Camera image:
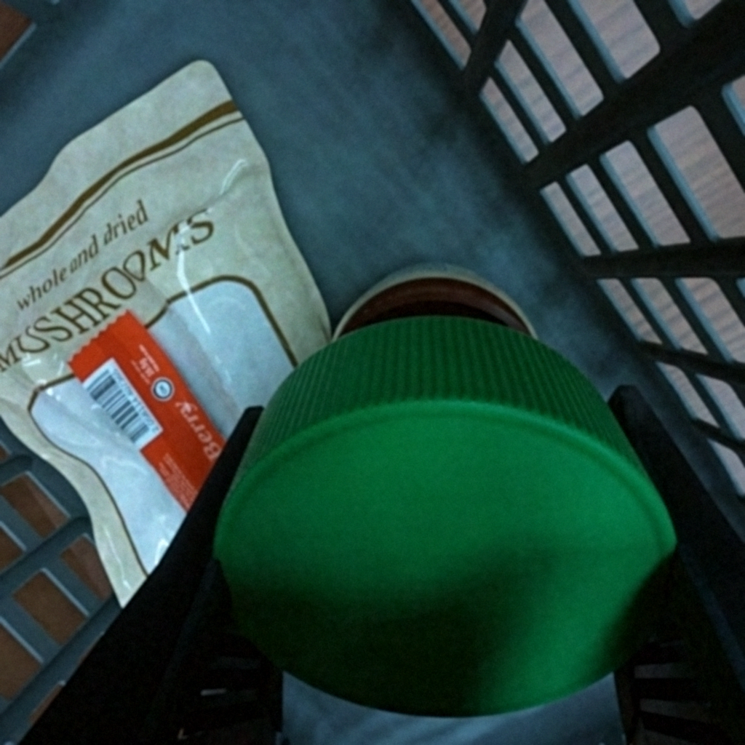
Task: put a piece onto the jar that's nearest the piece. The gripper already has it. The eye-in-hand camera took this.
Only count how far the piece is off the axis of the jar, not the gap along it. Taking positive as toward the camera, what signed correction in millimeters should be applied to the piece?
+4.1 mm

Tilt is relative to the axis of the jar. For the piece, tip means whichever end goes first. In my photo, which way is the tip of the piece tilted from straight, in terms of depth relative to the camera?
Toward the camera

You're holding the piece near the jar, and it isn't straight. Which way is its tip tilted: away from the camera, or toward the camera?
toward

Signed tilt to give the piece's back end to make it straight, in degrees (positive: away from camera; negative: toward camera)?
-14°
